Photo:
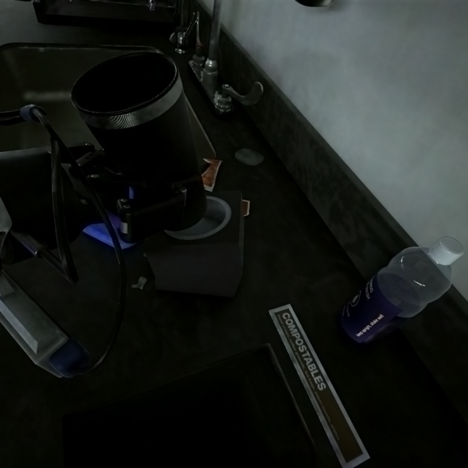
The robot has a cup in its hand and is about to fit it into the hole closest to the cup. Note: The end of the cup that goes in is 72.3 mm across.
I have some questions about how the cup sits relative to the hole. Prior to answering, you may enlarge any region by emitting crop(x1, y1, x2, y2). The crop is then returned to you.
crop(40, 10, 300, 270)
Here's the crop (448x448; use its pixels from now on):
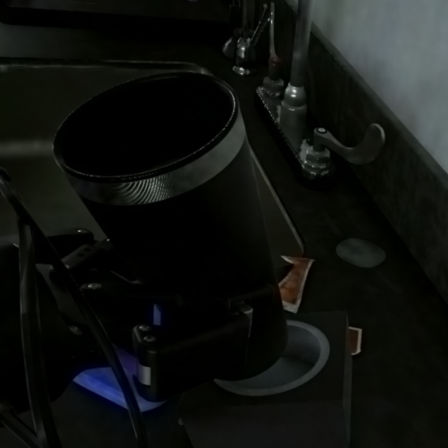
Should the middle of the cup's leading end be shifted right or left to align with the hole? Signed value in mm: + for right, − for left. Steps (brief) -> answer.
Leading end at (241, 342), hole at (269, 354)
Gap along the axis ≈ 11.8 mm
Pushed straight in, it lands at (245, 355)
Its miss has a component of 23.7 px left
Scale that way ≈ 1.4 px/mm
Offset = 23.7 / 1.4 = 16.9 mm
Answer: 16.9
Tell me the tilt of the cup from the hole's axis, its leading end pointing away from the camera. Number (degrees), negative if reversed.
14
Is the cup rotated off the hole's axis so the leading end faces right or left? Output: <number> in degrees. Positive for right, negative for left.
5
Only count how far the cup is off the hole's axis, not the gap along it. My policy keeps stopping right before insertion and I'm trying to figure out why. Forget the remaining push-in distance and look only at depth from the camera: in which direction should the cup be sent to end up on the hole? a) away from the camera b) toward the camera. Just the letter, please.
b
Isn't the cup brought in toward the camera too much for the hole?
No
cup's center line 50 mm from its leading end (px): (220, 293)
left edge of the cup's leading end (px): (195, 356)
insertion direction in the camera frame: [0.11, 0.75, 0.66]
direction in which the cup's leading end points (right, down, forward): [0.12, 0.55, 0.82]
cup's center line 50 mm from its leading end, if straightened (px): (224, 280)
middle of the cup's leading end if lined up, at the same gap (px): (266, 341)
